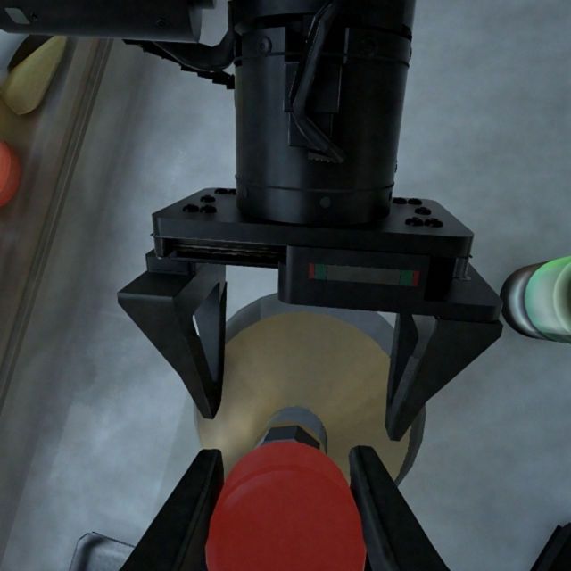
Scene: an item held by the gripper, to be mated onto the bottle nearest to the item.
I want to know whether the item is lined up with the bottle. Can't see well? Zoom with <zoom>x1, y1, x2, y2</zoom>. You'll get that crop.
<zoom>120, 281, 410, 571</zoom>
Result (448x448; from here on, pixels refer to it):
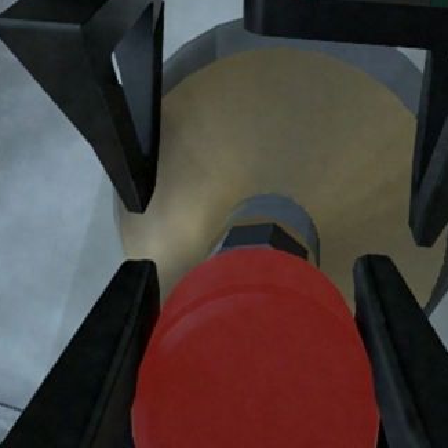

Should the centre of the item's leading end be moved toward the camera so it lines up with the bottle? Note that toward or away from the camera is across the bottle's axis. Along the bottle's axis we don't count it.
no

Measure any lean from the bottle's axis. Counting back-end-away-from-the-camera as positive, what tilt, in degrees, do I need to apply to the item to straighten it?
3 degrees

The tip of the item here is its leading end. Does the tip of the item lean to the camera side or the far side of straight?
It leans to the far side, by 3°.

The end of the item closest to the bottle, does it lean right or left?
It leans left.

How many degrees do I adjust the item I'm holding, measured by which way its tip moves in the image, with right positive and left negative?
6°

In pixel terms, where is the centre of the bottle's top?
(251,304)

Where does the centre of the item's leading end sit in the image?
(255,347)

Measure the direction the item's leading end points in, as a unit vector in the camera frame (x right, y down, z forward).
[0.00, 0.08, 1.00]

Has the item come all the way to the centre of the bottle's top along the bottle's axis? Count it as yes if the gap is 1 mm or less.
no

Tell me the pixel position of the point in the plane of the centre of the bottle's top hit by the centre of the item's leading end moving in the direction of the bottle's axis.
(275,266)

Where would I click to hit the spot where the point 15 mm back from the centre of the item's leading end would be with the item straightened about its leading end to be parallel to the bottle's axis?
(242,401)
